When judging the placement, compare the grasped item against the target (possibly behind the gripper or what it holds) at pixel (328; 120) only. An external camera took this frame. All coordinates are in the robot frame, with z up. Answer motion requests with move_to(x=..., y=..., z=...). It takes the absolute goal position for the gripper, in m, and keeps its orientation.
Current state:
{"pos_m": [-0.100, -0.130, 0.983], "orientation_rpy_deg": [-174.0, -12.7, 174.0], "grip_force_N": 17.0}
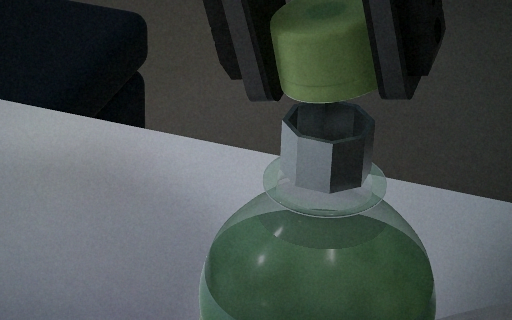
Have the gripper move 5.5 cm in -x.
move_to(x=-0.155, y=-0.130, z=0.983)

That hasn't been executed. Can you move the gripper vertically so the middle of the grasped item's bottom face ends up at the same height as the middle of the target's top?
move_to(x=-0.100, y=-0.130, z=0.970)
